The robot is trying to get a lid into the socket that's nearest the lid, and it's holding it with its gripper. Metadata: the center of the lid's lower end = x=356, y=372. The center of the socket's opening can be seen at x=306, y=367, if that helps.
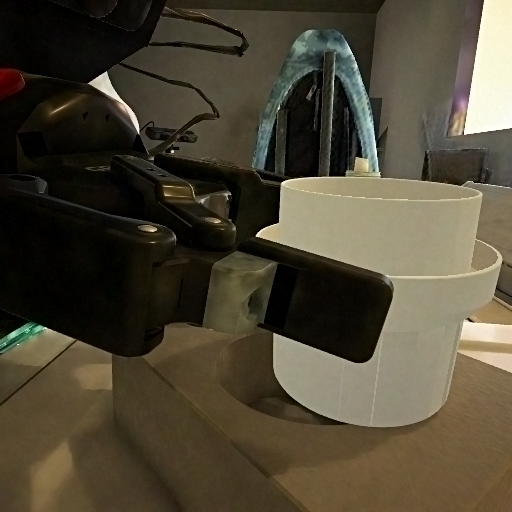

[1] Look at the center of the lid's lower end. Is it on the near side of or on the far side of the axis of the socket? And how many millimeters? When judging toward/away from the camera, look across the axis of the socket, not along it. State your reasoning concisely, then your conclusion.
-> Lower end at x=356, y=372, socket at x=306, y=367
Gap along the axis ≈ 3.1 mm
Pushed straight in, it lands at x=355, y=381
Its miss has a component of 5.2 px to the near side
Scale that way ≈ 1.34 px/mm
Offset = 5.2 / 1.34 = 3.9 mm
Answer: 3.9 mm to the near side
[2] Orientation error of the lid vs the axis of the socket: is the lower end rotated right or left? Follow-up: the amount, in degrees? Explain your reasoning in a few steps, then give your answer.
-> Lower end at x=356, y=372
50 mm back along its center line: x=371, y=233
If it were straight, that would be at x=373, y=231
The difference has a component of 3.2 px left
At about 3.25 px/mm, that's 3.2 / 3.25 = 1.0 mm
Its top leans asin(1.0 / 50) = 1° that way, so its lower end points right
Answer: 1° right
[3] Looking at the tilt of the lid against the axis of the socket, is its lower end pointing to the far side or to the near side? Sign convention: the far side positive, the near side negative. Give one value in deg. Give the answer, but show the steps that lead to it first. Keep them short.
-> Lower end at x=356, y=372
50 mm back along its center line: x=371, y=233
If it were straight, that would be at x=373, y=231
The difference has a component of 1.6 px to the near side
At about 0.5 px/mm, that's 1.6 / 0.5 = 3.2 mm
Its top leans asin(3.2 / 50) = 4° that way, so its lower end points to the far side
Answer: +4
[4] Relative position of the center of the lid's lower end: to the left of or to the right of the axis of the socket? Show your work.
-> Lower end at x=356, y=372, socket at x=306, y=367
Gap along the axis ≈ 3.1 mm
Pushed straight in, it lands at x=355, y=381
Its miss has a component of 50.4 px right
Scale that way ≈ 2.84 px/mm
Offset = 50.4 / 2.84 = 17.7 mm
Answer: Right
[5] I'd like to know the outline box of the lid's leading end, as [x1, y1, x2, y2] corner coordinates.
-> [273, 334, 446, 429]
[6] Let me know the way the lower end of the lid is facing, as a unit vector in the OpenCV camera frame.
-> [-0.02, 0.96, 0.28]
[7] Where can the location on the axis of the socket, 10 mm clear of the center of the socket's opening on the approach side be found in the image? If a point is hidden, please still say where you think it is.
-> x=308, y=342
